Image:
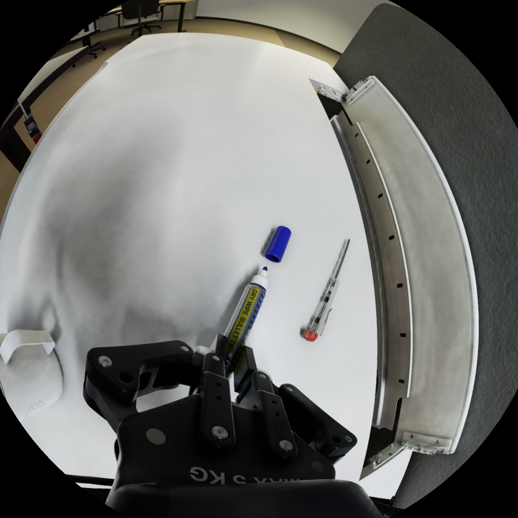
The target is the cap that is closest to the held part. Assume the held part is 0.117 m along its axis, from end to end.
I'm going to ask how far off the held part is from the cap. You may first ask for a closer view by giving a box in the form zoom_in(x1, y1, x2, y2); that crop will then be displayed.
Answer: zoom_in(220, 210, 320, 310)
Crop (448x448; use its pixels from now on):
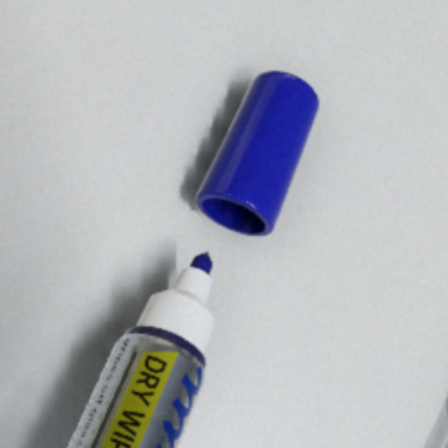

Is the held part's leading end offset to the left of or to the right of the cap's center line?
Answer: Left

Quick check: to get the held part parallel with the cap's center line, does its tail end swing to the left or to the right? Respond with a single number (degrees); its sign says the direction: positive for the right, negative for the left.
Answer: -1

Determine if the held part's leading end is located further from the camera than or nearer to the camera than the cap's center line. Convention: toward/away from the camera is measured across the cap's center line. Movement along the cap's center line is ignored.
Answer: Nearer

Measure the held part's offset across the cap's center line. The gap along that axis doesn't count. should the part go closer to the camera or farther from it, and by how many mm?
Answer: farther from the camera, 6.0 mm

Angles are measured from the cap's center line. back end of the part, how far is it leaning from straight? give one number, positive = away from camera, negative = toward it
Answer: -12°
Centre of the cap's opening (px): (233, 216)
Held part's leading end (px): (207, 250)
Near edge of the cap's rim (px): (239, 204)
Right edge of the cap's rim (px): (264, 229)
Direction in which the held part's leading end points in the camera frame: [0.36, -0.77, 0.53]
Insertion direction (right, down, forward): [0.39, -0.85, 0.34]
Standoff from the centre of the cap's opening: 12.2 mm
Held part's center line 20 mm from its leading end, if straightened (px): (171, 333)
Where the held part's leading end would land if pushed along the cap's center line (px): (228, 203)
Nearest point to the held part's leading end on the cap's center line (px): (213, 262)
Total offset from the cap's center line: 6.4 mm
